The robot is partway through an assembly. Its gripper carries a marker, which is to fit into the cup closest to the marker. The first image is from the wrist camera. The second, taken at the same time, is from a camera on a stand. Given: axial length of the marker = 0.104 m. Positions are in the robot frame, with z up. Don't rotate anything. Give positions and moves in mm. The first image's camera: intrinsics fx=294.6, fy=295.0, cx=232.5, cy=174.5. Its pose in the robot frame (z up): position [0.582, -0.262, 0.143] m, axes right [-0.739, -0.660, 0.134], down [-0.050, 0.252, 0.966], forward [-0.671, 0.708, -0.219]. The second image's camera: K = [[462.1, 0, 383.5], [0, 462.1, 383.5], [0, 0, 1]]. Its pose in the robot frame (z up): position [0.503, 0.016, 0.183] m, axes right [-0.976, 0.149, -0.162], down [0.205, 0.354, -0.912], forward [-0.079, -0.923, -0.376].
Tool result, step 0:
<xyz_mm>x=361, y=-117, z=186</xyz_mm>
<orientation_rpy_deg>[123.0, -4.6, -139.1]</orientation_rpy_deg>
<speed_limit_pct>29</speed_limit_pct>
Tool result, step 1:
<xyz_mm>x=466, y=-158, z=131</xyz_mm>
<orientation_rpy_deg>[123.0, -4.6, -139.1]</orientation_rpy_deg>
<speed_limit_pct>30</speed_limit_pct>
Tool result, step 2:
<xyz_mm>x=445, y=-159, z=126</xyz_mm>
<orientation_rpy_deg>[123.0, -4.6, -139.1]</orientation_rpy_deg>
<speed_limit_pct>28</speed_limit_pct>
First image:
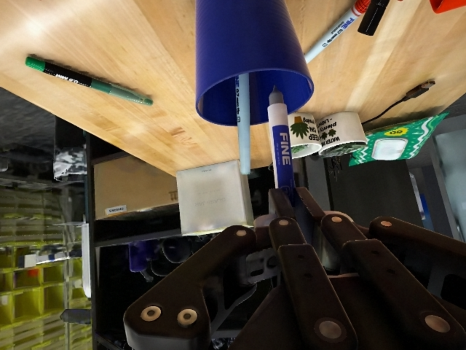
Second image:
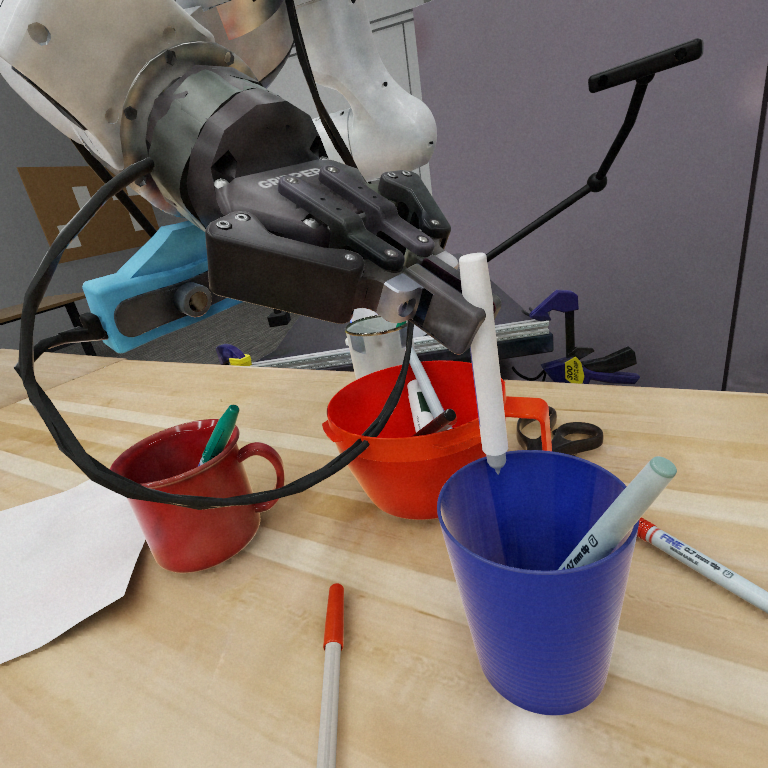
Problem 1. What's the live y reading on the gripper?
-159 mm
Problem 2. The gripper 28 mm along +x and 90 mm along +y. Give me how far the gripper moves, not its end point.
x=28, y=90, z=0
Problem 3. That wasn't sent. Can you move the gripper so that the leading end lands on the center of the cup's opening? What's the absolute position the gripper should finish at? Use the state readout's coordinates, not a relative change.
x=439, y=-136, z=126
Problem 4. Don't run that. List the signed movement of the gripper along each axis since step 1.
x=-21, y=-1, z=-5
